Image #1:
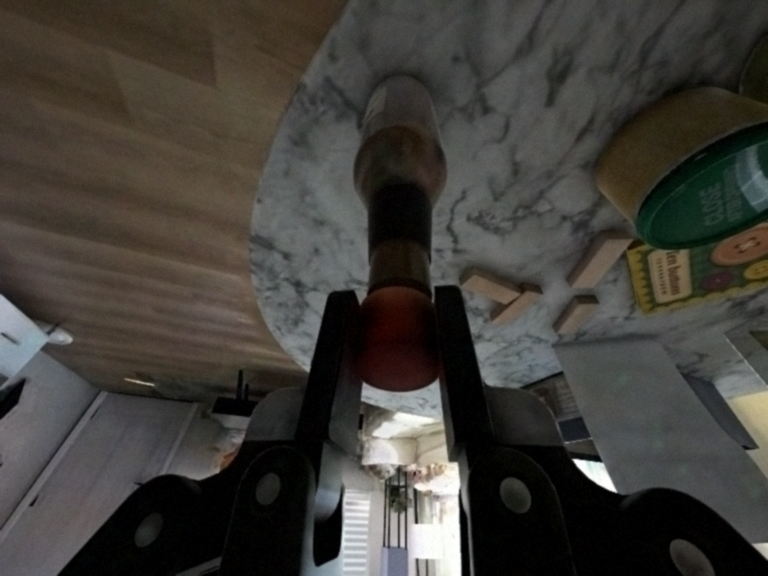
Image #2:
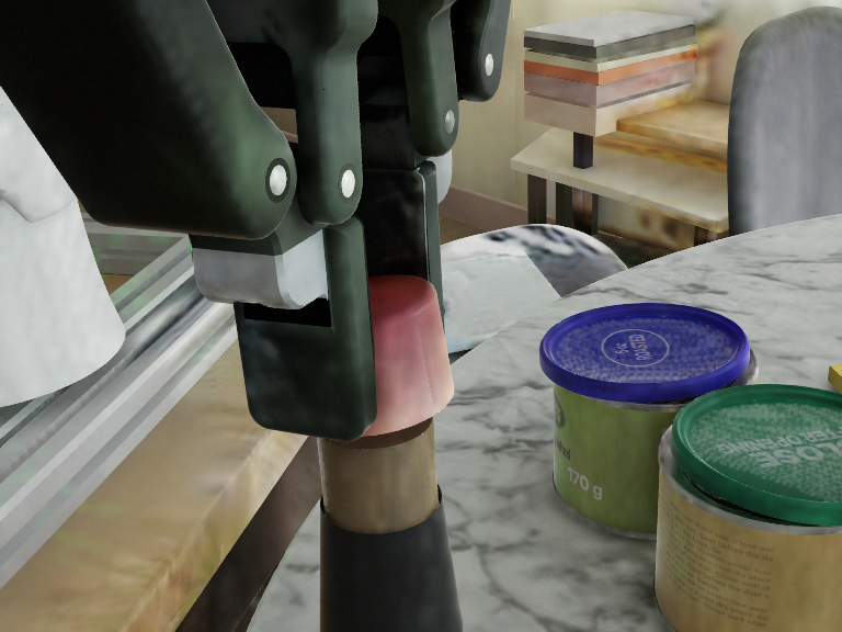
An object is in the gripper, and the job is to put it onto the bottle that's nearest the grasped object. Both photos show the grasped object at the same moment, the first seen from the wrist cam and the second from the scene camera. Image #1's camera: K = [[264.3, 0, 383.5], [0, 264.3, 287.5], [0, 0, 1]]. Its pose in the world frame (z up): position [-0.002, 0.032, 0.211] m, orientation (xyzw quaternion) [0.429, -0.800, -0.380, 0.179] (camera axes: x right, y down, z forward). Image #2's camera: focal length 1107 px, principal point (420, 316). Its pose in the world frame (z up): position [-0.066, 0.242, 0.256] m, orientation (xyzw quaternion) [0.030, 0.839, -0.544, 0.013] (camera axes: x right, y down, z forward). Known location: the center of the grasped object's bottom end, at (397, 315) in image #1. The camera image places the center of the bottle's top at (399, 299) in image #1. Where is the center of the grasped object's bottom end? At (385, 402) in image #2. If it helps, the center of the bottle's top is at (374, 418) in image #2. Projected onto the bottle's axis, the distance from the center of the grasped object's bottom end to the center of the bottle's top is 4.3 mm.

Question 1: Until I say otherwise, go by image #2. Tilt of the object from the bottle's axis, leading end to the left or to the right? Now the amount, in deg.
Right, 8°
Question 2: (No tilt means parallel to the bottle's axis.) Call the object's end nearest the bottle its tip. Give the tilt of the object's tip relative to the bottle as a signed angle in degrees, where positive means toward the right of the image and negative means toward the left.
+8°
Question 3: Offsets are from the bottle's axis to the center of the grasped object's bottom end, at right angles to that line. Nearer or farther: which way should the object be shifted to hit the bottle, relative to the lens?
Farther
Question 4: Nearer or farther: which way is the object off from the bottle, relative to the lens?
Nearer
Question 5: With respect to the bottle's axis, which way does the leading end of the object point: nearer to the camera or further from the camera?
Nearer
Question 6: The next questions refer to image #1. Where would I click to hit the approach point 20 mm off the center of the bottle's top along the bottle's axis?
(399, 357)
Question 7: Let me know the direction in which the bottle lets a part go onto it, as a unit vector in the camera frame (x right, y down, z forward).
[0.04, -0.76, 0.65]
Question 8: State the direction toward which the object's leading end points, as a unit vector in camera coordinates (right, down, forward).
[0.07, -0.65, 0.76]
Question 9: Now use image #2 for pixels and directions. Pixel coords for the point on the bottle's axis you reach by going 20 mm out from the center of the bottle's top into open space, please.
(366, 316)
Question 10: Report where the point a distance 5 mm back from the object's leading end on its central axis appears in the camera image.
(379, 376)
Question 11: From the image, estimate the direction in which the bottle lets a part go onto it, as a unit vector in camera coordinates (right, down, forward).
[0.05, 0.91, 0.41]
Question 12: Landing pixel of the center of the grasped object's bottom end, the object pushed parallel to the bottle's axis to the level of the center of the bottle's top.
(386, 423)
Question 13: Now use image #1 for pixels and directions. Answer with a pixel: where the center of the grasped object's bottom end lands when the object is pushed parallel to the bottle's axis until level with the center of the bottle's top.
(397, 305)
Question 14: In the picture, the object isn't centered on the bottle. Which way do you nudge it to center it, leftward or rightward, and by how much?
Rightward, 1 mm
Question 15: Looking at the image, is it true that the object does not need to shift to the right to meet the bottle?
No
